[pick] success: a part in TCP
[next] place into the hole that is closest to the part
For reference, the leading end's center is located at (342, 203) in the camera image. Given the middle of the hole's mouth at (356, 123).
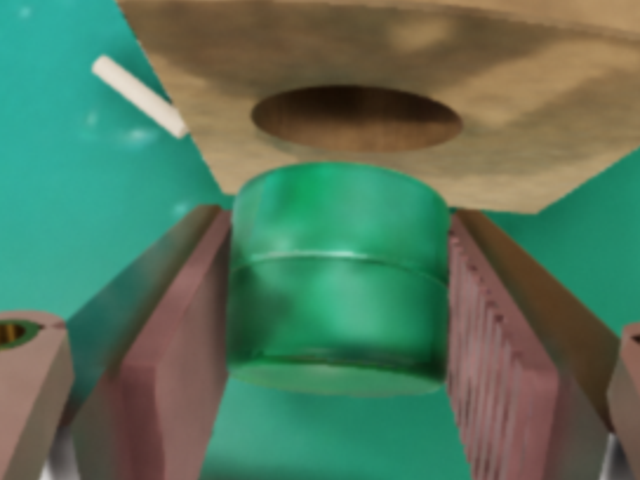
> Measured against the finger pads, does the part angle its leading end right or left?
Right
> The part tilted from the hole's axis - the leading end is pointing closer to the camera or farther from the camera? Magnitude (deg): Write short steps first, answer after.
If it were straight, the part would be seen about 78° from end-on
It's seen about 68° from end-on
Its tail end leans 78 - 68 = 10° closer to the camera, so its leading end points farther from the camera
Answer: Farther, 10°
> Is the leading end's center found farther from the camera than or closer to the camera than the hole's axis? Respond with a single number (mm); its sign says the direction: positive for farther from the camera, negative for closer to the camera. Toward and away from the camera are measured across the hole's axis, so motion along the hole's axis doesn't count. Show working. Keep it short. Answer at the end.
Leading end at (342, 203), hole at (356, 123)
Gap along the axis ≈ 14.5 mm
Pushed straight in, it lands at (347, 111)
Its miss has a component of 11.6 px closer to the camera
Scale that way ≈ 2.07 px/mm
Offset = 11.6 / 2.07 = 5.6 mm
Answer: -5.6
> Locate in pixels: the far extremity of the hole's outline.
(354, 152)
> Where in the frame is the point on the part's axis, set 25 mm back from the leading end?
(330, 371)
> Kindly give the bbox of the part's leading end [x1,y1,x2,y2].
[236, 157, 449, 238]
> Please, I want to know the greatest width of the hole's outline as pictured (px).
214 px
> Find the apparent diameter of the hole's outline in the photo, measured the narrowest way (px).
66 px
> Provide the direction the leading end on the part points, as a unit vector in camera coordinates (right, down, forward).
[0.07, -0.98, 0.19]
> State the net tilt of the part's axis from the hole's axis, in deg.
10°
